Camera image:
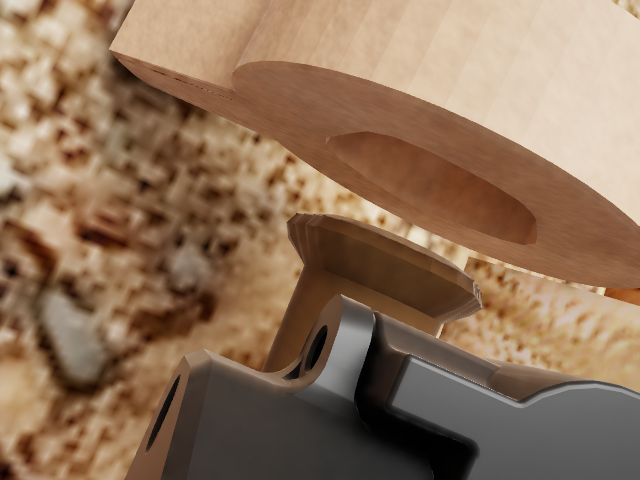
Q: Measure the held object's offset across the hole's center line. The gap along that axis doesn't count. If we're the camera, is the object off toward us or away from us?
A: away from us
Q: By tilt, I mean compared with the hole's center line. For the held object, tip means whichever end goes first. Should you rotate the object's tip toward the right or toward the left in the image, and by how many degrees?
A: Toward the right, 3°
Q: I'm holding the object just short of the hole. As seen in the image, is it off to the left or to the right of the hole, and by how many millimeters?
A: To the left, 3 mm
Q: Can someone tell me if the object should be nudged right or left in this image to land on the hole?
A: It should be nudged right.
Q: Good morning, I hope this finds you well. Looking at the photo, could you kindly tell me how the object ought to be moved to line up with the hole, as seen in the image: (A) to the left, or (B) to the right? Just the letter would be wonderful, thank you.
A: B
